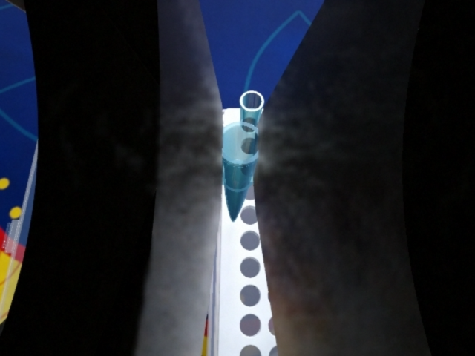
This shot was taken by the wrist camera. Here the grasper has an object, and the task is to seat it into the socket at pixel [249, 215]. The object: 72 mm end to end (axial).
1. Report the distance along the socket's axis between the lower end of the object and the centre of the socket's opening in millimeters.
Hard to tell from nearly end-on: probably 0 to 11 mm. A side view would settle it.

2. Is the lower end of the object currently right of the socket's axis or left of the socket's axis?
Left

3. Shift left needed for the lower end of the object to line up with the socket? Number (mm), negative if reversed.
-6.9
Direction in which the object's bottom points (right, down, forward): [-0.03, 0.34, 0.94]

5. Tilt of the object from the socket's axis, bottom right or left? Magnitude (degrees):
1 degree left

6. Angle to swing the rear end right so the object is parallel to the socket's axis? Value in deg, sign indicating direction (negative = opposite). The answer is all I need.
-1
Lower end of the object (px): (233, 220)

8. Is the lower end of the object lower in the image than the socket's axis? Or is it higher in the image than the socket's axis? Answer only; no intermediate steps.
Lower
